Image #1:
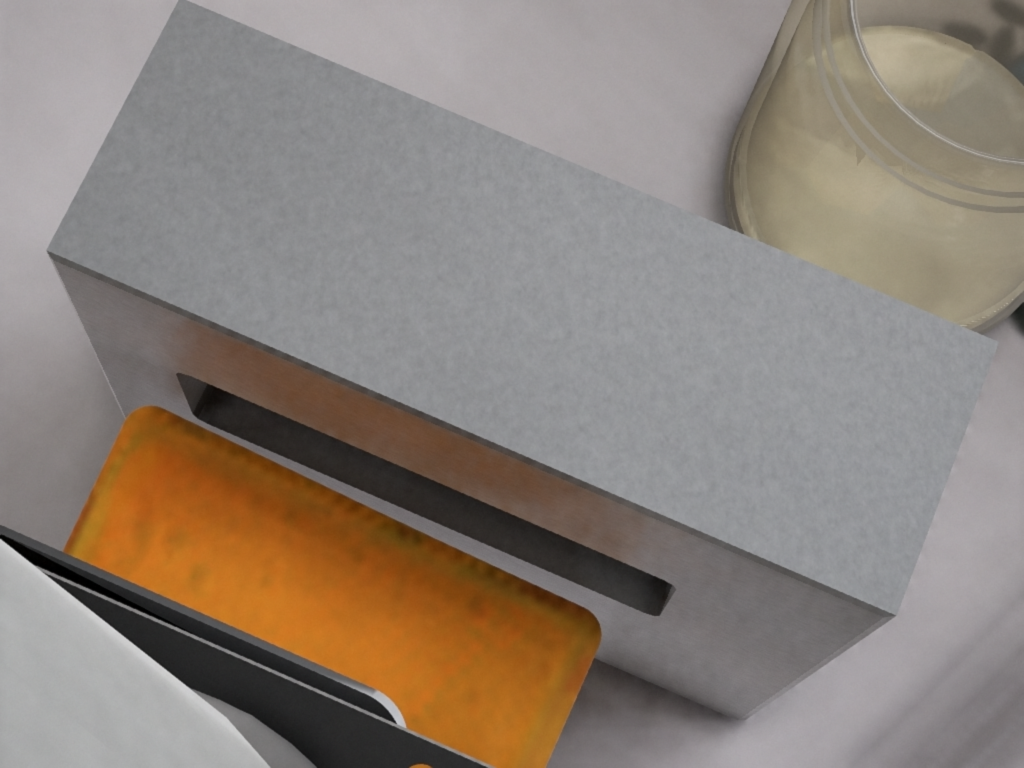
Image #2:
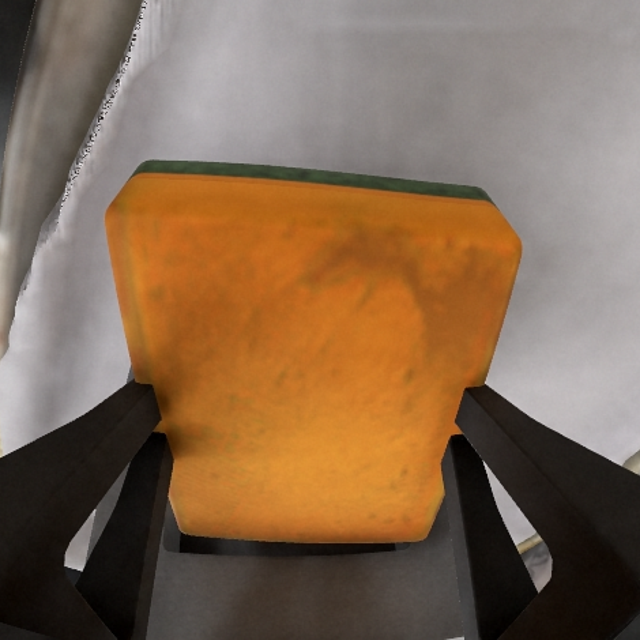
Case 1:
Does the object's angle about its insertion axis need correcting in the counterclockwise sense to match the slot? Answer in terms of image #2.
Yes.
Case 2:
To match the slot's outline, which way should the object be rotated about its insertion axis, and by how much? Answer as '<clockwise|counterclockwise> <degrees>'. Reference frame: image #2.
counterclockwise 2
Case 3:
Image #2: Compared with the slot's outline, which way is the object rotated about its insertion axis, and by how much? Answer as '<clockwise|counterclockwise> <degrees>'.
clockwise 2
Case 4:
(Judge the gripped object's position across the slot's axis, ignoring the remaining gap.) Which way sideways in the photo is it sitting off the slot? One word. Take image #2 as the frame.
right
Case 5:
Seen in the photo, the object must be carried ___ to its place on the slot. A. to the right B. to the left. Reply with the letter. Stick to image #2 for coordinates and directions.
B
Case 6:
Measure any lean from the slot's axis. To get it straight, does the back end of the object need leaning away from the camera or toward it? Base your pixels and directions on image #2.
Toward the camera
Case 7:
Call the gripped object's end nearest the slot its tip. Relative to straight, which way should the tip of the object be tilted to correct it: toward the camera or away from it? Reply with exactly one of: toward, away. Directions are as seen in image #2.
away
